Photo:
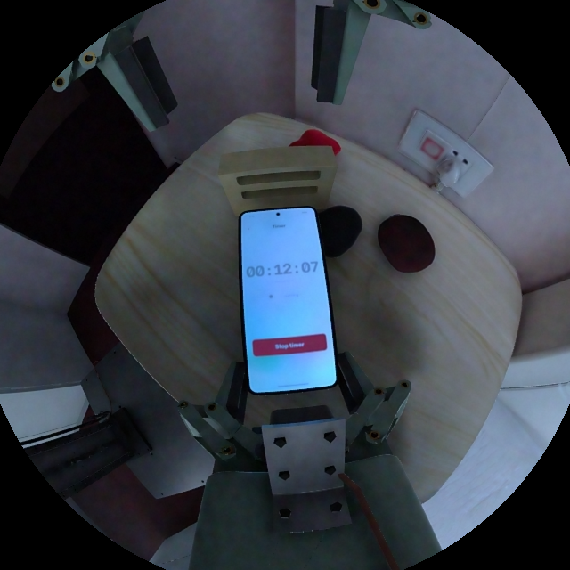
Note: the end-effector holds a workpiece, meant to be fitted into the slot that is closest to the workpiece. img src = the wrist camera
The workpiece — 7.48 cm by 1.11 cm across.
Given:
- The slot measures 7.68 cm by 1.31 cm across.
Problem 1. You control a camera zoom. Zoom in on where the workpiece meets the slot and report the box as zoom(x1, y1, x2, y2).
zoom(120, 130, 420, 430)
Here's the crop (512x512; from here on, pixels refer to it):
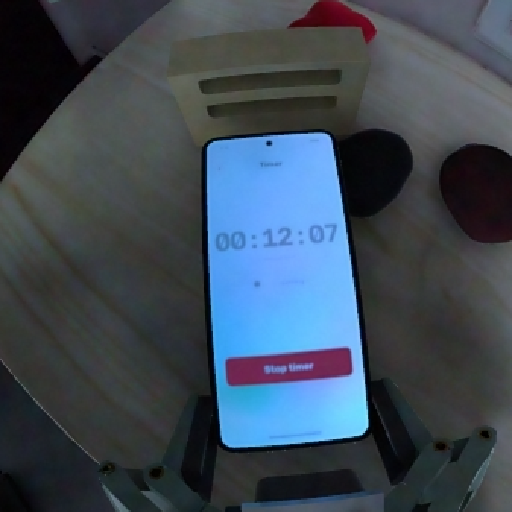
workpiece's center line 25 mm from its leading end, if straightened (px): (271, 175)
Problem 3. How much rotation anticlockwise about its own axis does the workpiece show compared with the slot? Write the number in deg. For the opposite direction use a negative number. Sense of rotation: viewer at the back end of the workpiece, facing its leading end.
-1
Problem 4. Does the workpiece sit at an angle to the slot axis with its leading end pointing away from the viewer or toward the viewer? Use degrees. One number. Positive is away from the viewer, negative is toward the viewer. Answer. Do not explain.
1
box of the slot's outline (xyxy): [205, 95, 338, 118]
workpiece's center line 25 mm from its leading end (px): (271, 174)
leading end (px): (268, 136)
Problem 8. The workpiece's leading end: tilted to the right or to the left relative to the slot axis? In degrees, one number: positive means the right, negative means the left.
-1
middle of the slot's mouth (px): (272, 105)
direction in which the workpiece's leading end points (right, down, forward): [-0.09, -0.97, 0.24]
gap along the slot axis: 21.5 mm
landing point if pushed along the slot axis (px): (266, 106)
